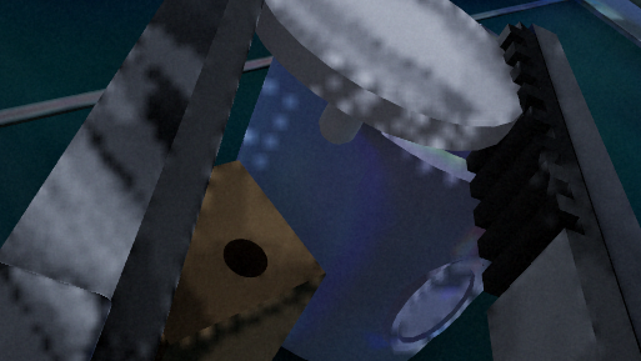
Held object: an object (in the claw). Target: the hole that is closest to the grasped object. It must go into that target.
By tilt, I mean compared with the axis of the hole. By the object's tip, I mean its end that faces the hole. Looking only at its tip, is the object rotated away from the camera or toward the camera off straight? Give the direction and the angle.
Toward the camera, 2°
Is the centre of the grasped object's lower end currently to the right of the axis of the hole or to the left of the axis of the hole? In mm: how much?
Right, 2.2 mm
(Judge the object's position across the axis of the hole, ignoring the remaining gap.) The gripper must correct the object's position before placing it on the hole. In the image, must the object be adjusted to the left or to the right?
To the left
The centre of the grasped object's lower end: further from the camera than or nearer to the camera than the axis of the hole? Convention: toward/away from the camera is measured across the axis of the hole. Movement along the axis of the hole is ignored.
Nearer
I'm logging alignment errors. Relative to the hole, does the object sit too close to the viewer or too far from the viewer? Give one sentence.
It sits too close to the viewer.
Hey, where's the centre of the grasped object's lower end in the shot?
(333, 134)
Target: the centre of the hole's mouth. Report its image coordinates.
(245, 257)
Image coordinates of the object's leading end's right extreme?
(350, 144)
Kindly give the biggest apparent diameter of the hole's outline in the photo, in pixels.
47 px
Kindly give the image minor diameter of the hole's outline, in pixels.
35 px
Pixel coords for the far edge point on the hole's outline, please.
(254, 242)
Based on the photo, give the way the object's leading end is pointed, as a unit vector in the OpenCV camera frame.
[-0.44, 0.80, 0.42]
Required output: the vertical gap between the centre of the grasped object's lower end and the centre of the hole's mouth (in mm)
27.2 mm
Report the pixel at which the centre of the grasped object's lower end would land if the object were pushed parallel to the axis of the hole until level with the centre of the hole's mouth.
(251, 280)
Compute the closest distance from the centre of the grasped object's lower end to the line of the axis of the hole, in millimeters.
3.8 mm
